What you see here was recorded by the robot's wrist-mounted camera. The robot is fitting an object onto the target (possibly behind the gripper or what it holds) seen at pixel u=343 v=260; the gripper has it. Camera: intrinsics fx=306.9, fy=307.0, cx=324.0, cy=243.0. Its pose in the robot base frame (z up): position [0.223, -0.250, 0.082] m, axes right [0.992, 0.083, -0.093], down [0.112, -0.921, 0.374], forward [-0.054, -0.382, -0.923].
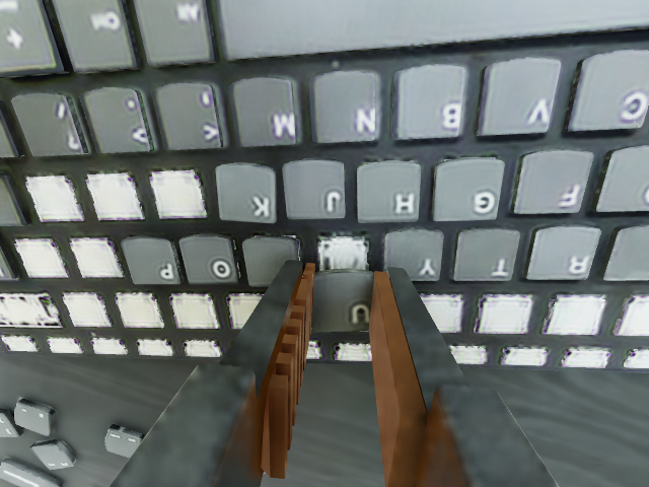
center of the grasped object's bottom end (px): (342,298)
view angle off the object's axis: 27°
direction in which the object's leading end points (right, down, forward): [0.07, -0.28, 0.96]
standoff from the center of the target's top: 15.0 mm
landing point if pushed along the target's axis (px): (344,269)
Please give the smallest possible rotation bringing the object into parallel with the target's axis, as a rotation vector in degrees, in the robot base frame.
[6, -1, 0]
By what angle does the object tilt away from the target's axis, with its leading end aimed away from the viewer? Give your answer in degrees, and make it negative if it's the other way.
6
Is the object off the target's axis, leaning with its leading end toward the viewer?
no
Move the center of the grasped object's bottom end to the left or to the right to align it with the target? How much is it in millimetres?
left, 0.4 mm
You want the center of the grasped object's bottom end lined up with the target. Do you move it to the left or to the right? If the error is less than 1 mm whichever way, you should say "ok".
ok
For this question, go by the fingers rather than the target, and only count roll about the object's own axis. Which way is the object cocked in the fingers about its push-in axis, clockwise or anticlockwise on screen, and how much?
anticlockwise, 7°
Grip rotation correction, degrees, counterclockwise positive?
-7°
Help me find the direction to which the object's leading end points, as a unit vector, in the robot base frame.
[-0.02, -0.10, -0.99]
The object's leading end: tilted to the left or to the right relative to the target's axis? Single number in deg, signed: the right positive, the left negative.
-1
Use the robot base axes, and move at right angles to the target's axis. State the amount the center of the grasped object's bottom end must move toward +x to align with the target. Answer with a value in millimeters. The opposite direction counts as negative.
-0.5
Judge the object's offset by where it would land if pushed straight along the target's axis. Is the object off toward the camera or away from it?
away
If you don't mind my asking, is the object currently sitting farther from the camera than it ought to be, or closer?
farther
